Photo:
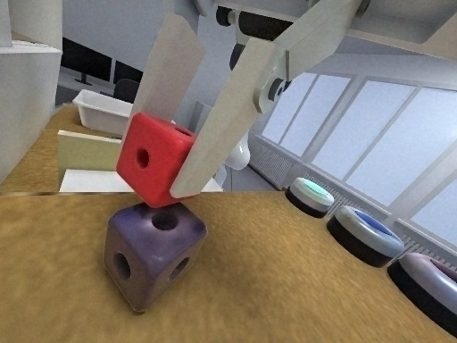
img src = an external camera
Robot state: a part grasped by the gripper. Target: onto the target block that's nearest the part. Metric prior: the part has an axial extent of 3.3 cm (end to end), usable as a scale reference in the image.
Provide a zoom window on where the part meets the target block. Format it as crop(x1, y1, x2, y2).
crop(40, 80, 280, 320)
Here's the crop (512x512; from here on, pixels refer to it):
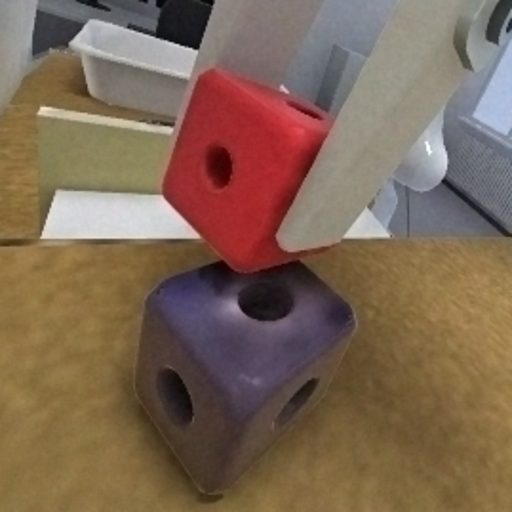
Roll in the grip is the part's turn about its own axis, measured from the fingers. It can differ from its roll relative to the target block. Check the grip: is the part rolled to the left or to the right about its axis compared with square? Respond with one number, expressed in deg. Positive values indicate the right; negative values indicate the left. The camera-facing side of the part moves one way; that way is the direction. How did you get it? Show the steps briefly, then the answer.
Across its leading end, its midline runs from [218, 194] to [295, 264]
Square in the fingers, that would run from [216, 194] to [297, 263]
So it's rolled about 2° to the left
Final answer: -2
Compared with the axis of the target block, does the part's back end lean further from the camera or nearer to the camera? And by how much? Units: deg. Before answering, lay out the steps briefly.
If it were straight, the part would be seen about 55° from end-on
It's seen about 61° from end-on
Its back end leans 61 - 55 = 6° further from the camera, so its leading end points nearer to the camera
Final answer: 6 deg further
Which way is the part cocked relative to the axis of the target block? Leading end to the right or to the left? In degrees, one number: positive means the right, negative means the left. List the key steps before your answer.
Leading end at [254, 227]
30 mm back along its center line: [299, 122]
If it were straight, that would be at [284, 120]
The difference has a component of 14.1 px to the right
At about 4.57 px/mm, that's 14.1 / 4.57 = 3.1 mm
Its back end leans asin(3.1 / 30) = 6° that way, so its leading end points to the left
Final answer: -6
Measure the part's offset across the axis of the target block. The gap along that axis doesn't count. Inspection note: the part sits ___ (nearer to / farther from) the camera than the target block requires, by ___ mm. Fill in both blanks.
Farther from, 19.0 mm
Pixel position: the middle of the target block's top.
[267, 298]
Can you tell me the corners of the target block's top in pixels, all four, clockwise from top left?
[146, 280], [279, 238], [364, 312], [247, 403]
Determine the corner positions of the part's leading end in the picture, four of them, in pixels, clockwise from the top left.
[154, 195], [265, 193], [335, 252], [236, 281]
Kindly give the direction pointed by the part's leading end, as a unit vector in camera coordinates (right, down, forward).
[-0.47, 0.85, 0.24]
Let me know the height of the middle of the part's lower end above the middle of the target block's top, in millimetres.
4.7
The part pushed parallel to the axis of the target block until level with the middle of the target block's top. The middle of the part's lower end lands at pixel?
[250, 241]
